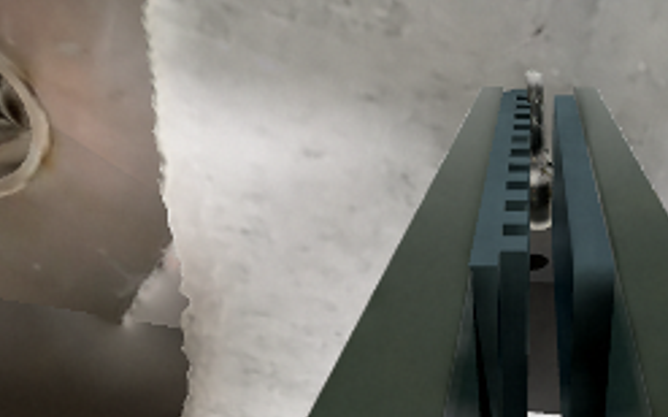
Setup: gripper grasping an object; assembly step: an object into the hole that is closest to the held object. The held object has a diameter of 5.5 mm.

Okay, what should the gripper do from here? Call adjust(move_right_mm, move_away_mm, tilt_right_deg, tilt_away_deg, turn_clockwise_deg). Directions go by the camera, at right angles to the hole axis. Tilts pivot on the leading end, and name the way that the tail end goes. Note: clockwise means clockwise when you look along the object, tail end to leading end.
adjust(-1.6, 7.0, -1, 20, 0)
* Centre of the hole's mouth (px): (530, 261)
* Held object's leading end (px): (538, 220)
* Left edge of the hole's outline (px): (512, 263)
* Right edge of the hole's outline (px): (549, 260)
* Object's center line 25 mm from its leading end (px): (534, 84)
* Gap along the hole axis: 10.9 mm
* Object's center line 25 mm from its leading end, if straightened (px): (529, 64)
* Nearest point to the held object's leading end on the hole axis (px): (527, 205)
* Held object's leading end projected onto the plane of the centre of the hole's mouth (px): (541, 281)
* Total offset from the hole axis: 7.2 mm
